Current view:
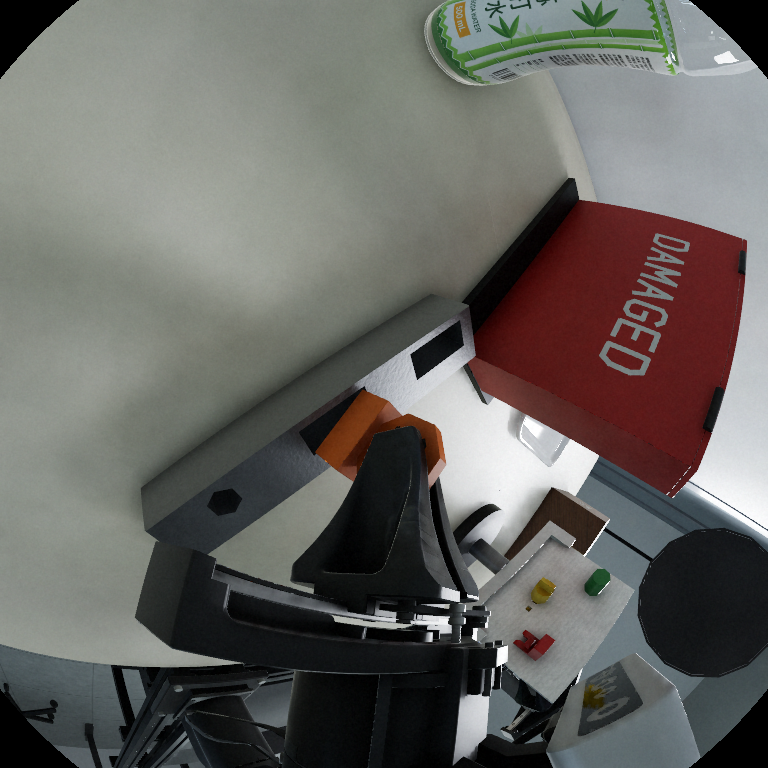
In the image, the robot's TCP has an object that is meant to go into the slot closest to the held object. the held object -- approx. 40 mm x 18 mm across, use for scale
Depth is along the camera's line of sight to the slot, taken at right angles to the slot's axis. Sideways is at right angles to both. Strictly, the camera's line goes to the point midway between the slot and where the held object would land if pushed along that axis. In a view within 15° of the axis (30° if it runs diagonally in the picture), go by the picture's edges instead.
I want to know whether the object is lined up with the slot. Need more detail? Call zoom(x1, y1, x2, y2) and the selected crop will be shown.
zoom(270, 370, 480, 580)
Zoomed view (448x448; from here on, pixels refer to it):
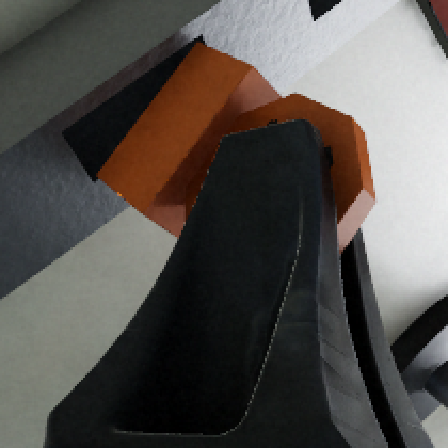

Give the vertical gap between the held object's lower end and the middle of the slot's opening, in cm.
0.46 cm

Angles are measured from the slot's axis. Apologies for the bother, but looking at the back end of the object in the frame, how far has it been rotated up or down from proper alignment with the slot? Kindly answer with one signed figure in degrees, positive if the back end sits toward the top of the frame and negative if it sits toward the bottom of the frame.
+7°

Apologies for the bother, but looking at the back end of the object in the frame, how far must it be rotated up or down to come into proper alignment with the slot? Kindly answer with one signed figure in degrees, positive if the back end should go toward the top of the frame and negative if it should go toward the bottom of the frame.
-7°

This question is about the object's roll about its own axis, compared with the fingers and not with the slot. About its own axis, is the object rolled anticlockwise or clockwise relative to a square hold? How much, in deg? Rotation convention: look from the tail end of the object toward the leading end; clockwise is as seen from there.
Anticlockwise, 1°

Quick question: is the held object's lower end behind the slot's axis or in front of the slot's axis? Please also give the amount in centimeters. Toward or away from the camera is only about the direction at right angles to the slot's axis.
Behind, 0.49 cm

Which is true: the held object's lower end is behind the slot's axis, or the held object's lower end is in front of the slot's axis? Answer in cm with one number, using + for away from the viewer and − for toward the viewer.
0.49

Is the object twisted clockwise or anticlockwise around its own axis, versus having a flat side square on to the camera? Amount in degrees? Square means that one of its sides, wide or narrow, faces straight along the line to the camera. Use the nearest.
Clockwise, 7°

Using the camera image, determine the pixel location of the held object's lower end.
(168, 126)

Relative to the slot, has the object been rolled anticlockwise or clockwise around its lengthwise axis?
Anticlockwise

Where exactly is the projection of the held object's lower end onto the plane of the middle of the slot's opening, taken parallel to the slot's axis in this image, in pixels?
(159, 117)
